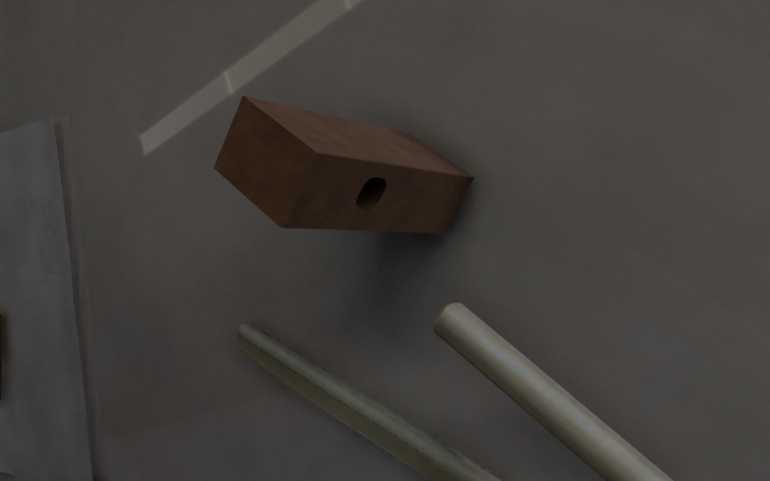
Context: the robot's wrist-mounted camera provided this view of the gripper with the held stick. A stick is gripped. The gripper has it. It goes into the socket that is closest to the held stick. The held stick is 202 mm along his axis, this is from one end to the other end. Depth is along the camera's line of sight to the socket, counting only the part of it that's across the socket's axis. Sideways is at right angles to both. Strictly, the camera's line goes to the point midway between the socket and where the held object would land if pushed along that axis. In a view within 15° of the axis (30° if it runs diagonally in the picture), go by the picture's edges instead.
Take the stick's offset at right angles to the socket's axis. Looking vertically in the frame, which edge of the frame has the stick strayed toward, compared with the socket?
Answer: The bottom edge
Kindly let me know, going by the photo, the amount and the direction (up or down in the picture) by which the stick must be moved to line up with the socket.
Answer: Up, 9.3 mm
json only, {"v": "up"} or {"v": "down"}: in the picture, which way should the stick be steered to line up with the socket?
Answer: {"v": "up"}
